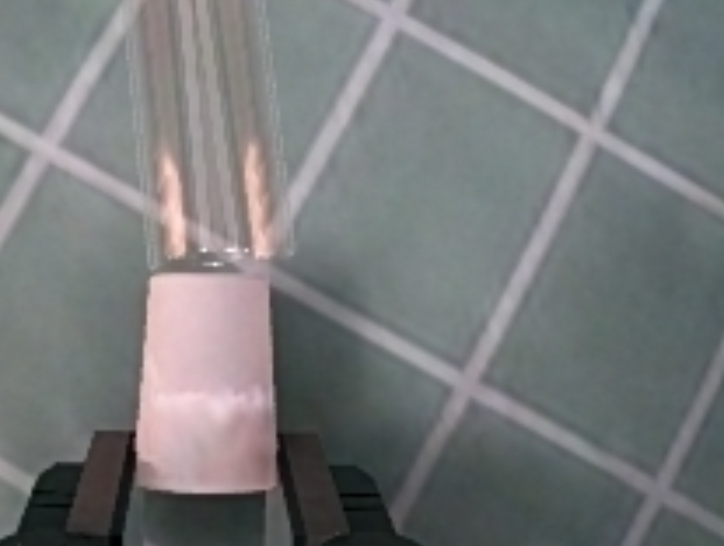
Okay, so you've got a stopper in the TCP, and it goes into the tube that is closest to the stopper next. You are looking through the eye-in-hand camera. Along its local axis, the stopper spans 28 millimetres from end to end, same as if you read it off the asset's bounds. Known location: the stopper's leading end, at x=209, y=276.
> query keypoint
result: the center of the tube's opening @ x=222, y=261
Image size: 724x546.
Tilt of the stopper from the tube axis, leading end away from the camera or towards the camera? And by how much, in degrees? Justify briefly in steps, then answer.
If it were straight, the stopper would be seen about 86° from end-on
It's seen about 87° from end-on
Its rear end leans 87 - 86 = 1° away from the camera, so its leading end points towards the camera
Final answer: 1° towards
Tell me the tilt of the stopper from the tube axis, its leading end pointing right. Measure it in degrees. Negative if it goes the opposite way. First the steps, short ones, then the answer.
Leading end at x=209, y=276
20 mm back along its center line: x=206, y=424
If it were straight, that would be at x=225, y=424
The difference has a component of 18.2 px left
At about 7.47 px/mm, that's 18.2 / 7.47 = 2.4 mm
Its rear end leans asin(2.4 / 20) = 7° that way, so its leading end points right
Final answer: 7
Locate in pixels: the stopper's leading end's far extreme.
x=210, y=278
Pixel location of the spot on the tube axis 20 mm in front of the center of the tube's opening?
x=238, y=409
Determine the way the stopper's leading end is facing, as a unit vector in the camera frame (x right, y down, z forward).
[0.02, -1.00, 0.09]
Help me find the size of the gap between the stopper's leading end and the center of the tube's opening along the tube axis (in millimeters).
1.8
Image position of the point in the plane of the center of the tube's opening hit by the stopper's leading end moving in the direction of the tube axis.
x=207, y=262
